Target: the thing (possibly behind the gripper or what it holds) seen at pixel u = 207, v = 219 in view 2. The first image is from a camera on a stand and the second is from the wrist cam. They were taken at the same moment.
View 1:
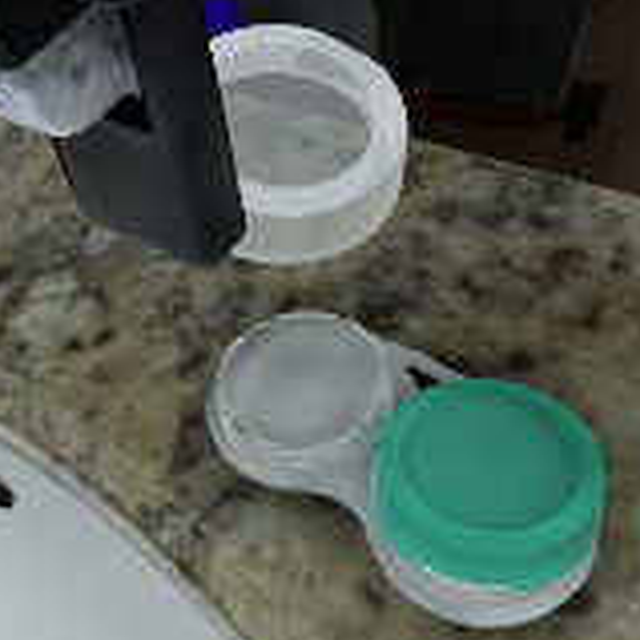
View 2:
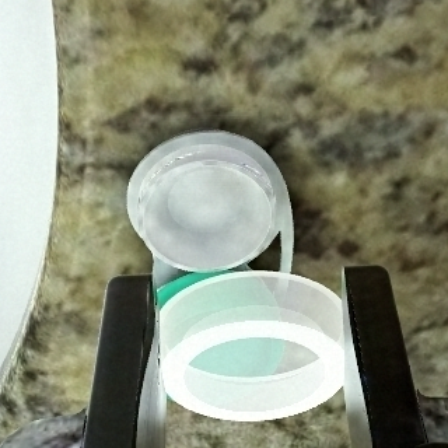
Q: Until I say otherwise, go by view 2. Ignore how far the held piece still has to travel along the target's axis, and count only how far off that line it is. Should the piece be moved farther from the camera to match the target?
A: Yes

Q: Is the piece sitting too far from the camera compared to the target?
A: No

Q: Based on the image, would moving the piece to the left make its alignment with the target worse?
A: No

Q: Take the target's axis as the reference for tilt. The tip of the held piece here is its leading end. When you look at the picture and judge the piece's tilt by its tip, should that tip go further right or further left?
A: The tip should go further left.

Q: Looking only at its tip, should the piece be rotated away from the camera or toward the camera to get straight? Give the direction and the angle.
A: Away from the camera, 14°
